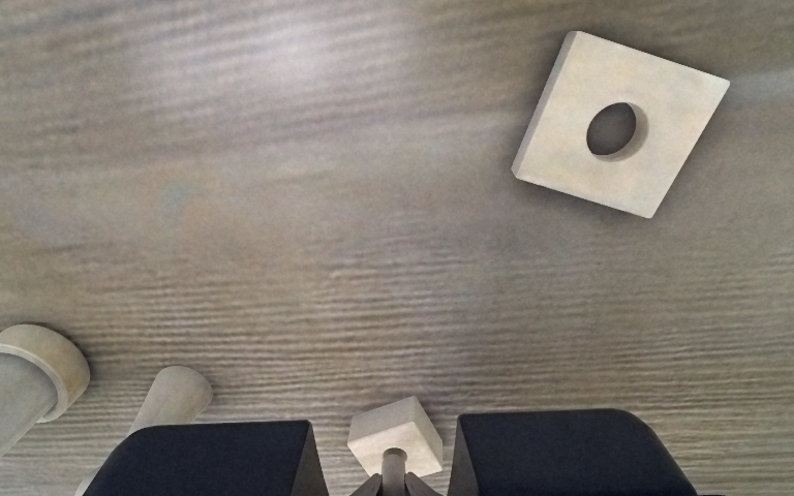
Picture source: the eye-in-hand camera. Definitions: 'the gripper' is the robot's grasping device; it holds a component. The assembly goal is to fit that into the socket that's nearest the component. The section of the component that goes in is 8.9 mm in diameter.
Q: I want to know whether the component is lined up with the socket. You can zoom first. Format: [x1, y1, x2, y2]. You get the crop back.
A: [320, 356, 460, 496]
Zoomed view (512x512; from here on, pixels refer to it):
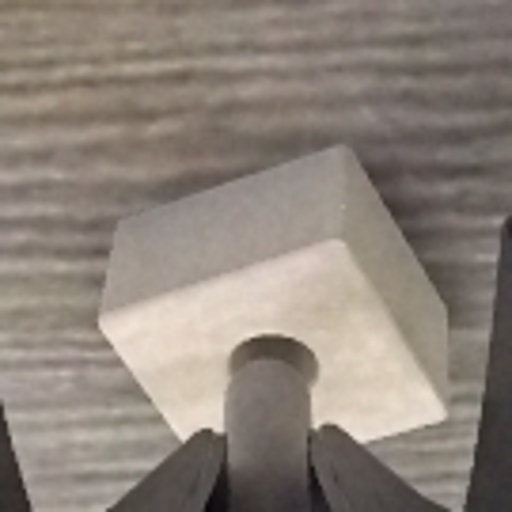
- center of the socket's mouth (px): [273, 370]
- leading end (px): [267, 400]
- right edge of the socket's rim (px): [318, 374]
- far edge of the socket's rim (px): [271, 401]
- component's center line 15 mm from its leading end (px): [267, 470]
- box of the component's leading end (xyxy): [224, 356, 311, 444]
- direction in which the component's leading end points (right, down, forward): [-0.01, 0.04, 1.00]
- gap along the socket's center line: 12 mm
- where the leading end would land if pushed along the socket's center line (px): [275, 308]
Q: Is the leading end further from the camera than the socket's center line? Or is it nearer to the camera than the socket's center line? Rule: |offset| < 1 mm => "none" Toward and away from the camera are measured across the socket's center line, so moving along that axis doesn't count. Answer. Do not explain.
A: nearer
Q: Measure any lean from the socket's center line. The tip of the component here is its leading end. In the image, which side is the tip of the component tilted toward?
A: Left
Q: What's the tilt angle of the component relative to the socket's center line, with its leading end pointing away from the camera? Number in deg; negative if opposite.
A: +28
